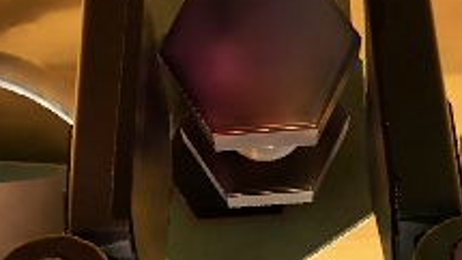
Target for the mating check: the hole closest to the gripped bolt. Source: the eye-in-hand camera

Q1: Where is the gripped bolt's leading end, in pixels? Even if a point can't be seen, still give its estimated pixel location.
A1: (265, 136)
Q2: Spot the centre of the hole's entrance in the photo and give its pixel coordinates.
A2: (234, 144)
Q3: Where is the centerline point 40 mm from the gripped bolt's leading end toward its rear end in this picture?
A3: (260, 62)
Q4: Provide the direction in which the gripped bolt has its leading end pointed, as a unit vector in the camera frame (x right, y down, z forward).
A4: [0.04, 0.25, 0.97]
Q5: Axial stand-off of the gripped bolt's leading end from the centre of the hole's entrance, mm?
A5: Can't tell exactly when looking along the axis: roughly 0 to 7 mm. A look from the side would settle it.
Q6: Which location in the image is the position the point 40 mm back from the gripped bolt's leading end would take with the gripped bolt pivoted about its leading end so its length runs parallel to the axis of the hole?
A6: (263, 95)
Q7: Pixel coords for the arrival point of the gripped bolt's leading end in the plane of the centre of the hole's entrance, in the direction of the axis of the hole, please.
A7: (266, 139)
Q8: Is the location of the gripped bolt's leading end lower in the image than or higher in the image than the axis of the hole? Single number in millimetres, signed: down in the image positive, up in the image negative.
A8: -0.8
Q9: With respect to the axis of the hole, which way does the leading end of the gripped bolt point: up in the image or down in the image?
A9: down
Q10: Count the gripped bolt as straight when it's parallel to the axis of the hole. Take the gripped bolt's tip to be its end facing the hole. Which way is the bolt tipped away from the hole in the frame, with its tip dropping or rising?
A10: dropping
